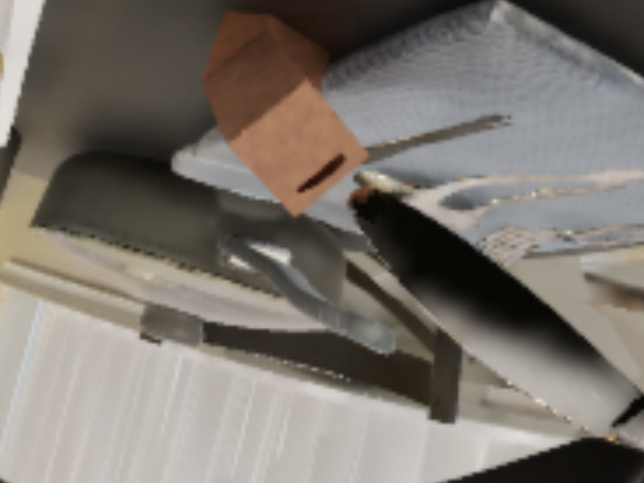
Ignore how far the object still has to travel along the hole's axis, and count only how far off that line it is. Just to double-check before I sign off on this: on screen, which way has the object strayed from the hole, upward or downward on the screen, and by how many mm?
Upward, 8.3 mm

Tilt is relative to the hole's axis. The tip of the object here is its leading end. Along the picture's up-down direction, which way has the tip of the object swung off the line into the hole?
Downward

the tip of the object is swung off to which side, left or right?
left

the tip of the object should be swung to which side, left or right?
right

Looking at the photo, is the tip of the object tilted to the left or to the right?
To the left.
